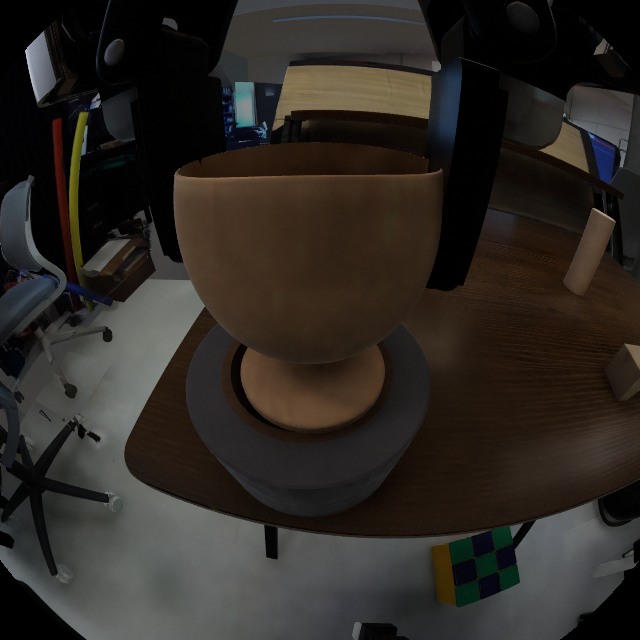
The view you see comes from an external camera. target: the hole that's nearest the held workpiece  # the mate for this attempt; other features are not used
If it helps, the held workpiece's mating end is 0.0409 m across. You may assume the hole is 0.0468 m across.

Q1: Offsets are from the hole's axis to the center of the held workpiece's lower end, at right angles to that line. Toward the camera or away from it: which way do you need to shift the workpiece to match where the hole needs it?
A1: Away
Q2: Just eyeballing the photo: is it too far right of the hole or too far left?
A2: It's too far right.
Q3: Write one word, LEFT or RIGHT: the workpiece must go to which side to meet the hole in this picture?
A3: LEFT
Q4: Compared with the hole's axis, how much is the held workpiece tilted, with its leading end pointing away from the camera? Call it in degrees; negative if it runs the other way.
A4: 0.2
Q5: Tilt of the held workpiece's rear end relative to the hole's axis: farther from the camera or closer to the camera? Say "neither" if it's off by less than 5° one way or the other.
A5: neither
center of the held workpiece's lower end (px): [312, 370]
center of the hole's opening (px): [306, 362]
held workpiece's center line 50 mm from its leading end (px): [309, 193]
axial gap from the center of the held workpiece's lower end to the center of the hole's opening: 0.9 mm
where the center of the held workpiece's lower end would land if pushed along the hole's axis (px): [312, 372]
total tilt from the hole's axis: 0.4°
